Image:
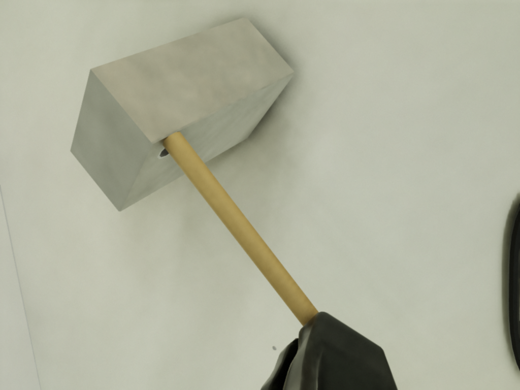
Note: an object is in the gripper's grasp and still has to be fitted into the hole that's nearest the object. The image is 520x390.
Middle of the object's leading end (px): (172, 139)
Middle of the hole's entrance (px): (169, 148)
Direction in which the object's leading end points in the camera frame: [-0.61, -0.77, 0.20]
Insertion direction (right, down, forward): [-0.64, -0.76, 0.10]
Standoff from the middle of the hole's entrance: 0.5 mm
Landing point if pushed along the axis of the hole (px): (170, 137)
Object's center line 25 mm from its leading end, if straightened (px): (225, 203)
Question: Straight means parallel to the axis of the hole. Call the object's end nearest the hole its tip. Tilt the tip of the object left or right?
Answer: Left
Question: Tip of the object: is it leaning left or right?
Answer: Right.
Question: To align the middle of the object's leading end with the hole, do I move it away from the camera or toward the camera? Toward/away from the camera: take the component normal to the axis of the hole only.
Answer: Away
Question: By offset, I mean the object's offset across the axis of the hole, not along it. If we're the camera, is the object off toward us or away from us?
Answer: toward us
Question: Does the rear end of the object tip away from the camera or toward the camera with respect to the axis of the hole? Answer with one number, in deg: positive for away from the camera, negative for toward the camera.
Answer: -5
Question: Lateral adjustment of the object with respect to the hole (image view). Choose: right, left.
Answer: Left
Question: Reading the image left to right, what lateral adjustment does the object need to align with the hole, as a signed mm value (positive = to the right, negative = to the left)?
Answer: -2.5 mm
